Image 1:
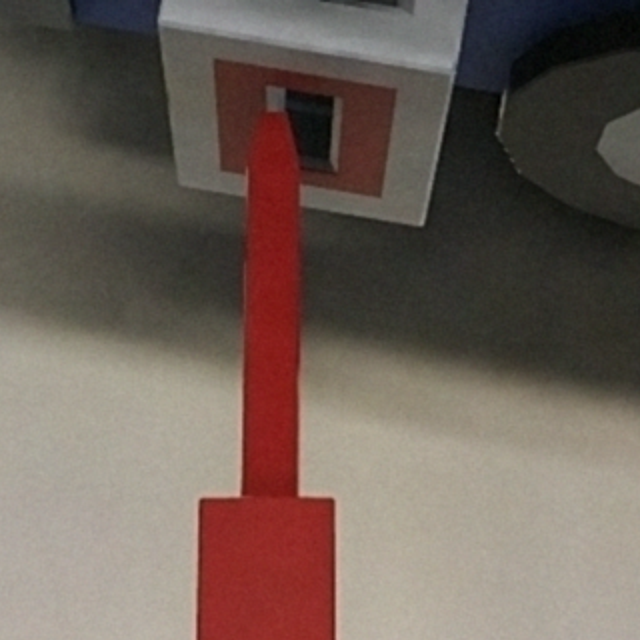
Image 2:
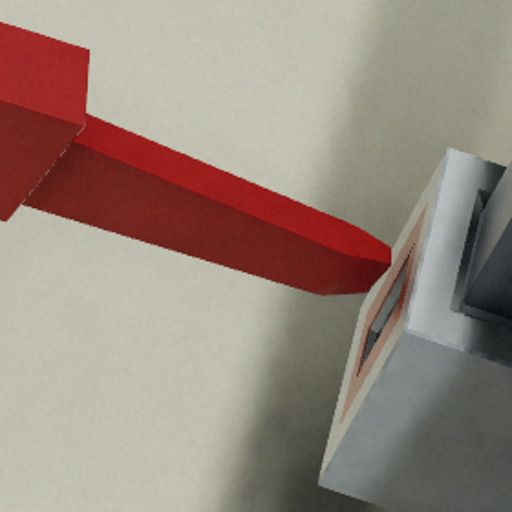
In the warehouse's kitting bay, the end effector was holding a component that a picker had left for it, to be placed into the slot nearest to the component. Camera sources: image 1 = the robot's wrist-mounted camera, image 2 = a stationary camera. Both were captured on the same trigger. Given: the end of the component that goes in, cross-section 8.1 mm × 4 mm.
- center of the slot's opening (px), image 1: (303,130)
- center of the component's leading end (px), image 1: (274,131)
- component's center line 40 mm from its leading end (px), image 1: (271,612)
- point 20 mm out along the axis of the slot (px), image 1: (258,370)
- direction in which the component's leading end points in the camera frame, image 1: [0.00, -0.96, 0.30]
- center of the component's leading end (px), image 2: (379,271)
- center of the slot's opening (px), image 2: (384,314)
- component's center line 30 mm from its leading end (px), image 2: (94,184)
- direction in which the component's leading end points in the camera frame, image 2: [0.90, 0.26, 0.35]
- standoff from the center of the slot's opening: 0.20 cm
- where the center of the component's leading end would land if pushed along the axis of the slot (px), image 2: (399,278)
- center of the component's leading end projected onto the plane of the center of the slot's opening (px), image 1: (279,106)
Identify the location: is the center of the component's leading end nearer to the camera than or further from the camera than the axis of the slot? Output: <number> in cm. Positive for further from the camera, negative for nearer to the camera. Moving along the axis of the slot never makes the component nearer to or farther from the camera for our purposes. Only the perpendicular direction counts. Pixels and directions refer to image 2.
-0.19
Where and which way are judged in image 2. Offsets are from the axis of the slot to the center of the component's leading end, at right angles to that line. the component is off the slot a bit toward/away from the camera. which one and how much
toward, 1.9 mm
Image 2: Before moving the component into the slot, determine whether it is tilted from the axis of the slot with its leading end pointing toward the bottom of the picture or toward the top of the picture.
up
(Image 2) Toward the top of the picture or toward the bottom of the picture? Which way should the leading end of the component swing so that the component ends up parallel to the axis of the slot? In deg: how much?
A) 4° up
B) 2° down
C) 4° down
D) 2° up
B
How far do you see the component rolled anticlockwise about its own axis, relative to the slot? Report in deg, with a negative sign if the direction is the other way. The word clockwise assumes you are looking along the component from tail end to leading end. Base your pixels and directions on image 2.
3
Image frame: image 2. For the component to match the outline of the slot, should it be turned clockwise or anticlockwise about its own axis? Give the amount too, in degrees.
clockwise, 3°
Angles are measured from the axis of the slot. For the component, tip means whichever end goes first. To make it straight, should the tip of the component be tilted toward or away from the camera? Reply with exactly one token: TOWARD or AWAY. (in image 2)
TOWARD
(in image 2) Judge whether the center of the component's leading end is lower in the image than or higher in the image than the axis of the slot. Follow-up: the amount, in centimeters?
higher, 0.37 cm
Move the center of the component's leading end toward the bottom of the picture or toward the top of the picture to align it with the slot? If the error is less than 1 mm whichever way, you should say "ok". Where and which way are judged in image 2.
down
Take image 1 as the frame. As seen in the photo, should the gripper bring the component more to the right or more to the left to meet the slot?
It should bring it more to the right.
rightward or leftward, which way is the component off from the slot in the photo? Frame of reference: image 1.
leftward
